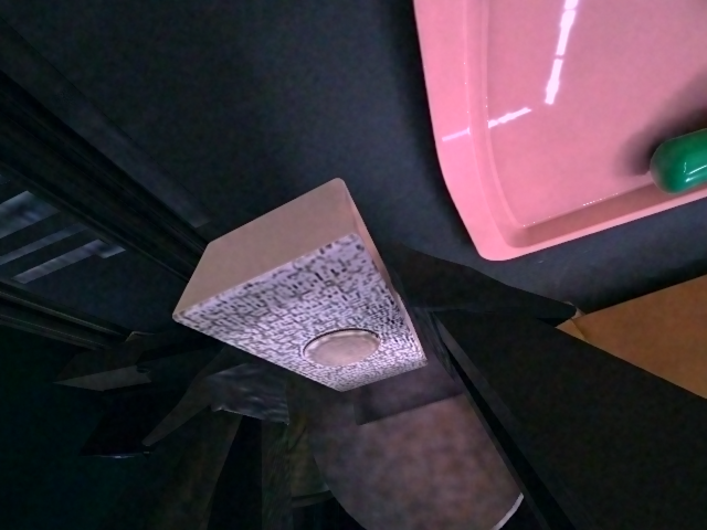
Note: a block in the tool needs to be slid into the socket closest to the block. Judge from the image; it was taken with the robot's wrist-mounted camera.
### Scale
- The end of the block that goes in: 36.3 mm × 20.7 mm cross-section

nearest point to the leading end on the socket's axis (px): [396, 372]
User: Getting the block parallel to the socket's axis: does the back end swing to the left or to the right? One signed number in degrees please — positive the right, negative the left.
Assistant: -1
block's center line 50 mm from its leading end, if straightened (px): [313, 290]
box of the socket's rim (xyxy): [346, 327, 465, 426]
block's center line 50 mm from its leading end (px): [315, 291]
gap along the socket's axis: 1 mm
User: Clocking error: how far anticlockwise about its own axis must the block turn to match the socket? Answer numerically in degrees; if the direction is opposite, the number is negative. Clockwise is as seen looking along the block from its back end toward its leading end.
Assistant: 1
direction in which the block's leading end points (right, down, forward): [0.39, 0.61, 0.69]
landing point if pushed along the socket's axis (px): [378, 354]
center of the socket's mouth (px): [397, 373]
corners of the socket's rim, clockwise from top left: [346, 359], [432, 327], [465, 392], [356, 426]
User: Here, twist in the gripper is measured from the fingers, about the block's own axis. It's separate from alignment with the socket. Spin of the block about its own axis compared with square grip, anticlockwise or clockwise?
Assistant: clockwise
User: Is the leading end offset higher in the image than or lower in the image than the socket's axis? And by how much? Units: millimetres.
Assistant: higher, 8 mm
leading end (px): [376, 353]
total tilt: 1°
